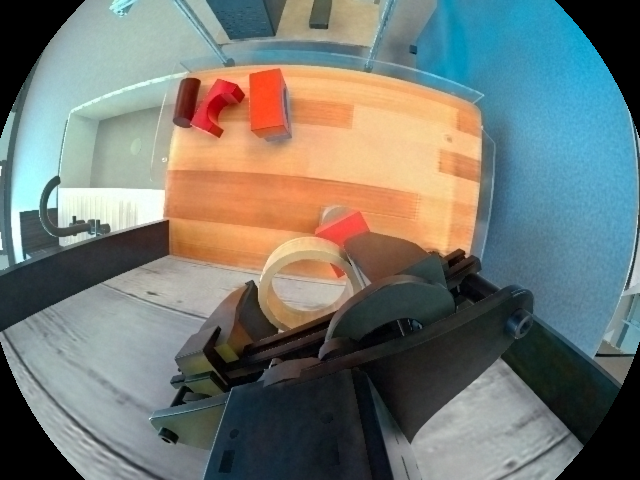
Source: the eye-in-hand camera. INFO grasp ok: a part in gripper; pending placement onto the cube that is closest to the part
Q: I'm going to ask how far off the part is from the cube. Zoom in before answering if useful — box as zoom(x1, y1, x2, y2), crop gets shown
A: zoom(190, 170, 430, 410)
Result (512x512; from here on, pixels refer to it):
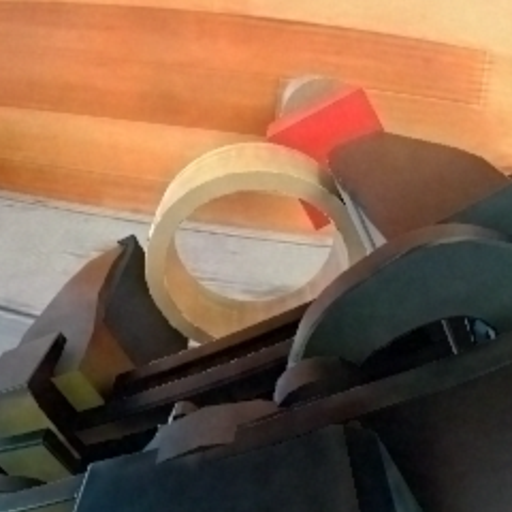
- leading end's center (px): (254, 235)
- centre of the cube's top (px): (339, 161)
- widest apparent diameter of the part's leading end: 195 px
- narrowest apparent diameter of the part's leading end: 171 px
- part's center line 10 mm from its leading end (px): (255, 260)
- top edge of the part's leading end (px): (253, 141)
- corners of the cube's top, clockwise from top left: (264, 139), (363, 86), (410, 182), (315, 232)
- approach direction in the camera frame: [0.01, -0.16, 0.99]
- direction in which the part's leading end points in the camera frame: [-0.07, -0.32, 0.95]
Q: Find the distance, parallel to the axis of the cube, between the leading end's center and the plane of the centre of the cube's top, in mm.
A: Hard to tell from nearly end-on: roughly 26 to 41 mm. A side view would settle it.
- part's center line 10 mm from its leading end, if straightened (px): (251, 253)
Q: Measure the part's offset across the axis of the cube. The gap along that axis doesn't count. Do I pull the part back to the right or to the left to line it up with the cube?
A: right
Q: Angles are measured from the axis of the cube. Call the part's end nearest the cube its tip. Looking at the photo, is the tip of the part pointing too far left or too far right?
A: It's pointing too far left.
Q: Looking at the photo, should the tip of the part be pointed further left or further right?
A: It should be pointed further right.
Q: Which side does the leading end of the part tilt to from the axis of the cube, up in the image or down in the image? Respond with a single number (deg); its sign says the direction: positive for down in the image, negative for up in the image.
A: -9
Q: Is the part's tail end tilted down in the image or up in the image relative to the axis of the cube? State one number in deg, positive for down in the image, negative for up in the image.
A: 9
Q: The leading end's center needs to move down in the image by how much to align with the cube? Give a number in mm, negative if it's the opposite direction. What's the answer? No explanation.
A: -9.7
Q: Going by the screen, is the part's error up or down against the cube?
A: The error is down on the screen.
